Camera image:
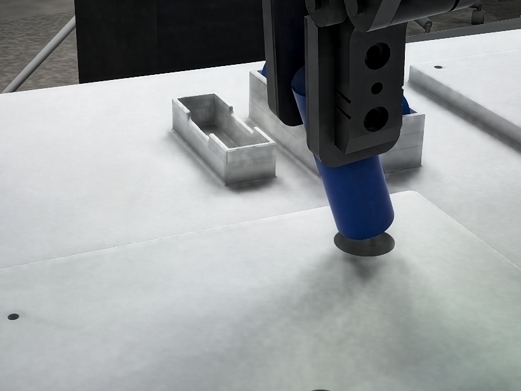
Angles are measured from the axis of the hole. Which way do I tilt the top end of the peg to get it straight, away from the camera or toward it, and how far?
Away from the camera, 16.8 degrees

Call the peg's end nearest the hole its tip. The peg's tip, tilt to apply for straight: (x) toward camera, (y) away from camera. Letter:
x

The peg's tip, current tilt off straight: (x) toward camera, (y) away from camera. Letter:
y

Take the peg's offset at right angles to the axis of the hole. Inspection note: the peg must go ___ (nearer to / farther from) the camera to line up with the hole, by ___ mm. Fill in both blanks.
Farther from, 3 mm

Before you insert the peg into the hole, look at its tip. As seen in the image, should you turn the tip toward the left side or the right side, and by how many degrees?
The left side, 14.9 degrees

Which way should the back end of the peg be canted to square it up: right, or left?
It should be canted right.

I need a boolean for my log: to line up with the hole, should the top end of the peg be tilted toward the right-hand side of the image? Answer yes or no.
yes
